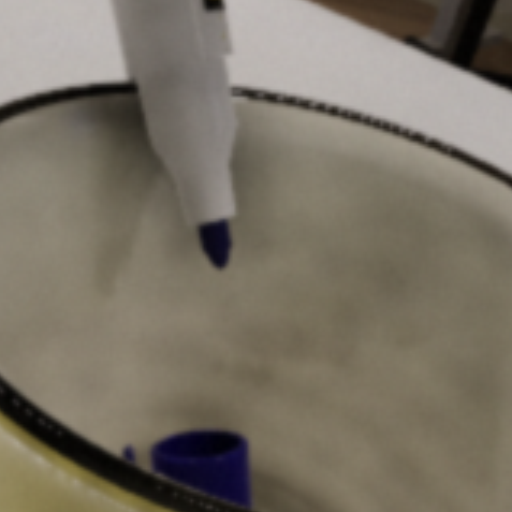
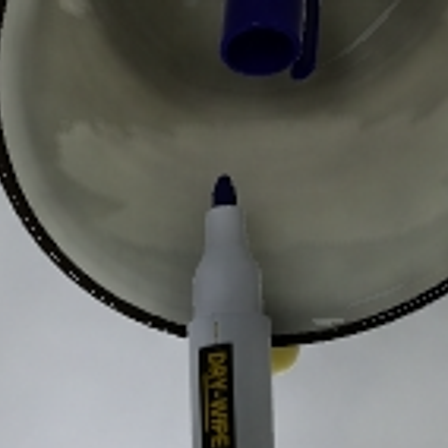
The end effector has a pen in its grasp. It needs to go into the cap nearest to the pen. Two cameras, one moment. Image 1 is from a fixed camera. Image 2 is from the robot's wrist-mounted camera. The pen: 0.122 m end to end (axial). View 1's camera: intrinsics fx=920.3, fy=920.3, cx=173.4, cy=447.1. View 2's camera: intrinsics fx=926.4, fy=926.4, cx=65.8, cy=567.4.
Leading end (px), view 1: [221, 269]
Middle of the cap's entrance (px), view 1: [198, 444]
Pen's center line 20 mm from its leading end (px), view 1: [193, 131]
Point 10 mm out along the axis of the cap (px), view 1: [193, 383]
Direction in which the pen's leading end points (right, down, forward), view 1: [0.22, 0.92, 0.33]
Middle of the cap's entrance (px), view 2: [260, 51]
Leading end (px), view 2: [223, 174]
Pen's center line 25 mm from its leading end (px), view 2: [228, 305]
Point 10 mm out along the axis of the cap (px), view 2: [255, 100]
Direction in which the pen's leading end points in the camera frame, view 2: [-0.02, -1.00, 0.06]
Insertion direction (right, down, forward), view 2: [0.10, -0.99, 0.09]
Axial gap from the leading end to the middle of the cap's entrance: 27 mm
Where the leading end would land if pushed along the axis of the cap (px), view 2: [236, 40]
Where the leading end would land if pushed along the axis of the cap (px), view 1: [234, 440]

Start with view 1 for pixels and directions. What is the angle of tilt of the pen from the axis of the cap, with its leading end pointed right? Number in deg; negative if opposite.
7

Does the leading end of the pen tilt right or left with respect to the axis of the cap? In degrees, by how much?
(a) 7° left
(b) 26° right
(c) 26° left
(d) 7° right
d

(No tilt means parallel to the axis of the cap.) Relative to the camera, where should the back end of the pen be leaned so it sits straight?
Away from the camera

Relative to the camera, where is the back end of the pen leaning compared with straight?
Toward the camera

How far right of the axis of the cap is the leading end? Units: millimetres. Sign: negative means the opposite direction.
6

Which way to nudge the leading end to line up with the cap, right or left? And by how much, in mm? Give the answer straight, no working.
6 mm left

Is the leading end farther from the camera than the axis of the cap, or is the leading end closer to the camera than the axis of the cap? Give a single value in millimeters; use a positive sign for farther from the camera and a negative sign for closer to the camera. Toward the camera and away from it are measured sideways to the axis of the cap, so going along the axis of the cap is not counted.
0

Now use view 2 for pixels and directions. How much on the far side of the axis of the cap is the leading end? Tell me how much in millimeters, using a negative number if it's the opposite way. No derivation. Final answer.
-3

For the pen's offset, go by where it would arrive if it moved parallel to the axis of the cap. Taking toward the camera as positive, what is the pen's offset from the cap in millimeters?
3 mm
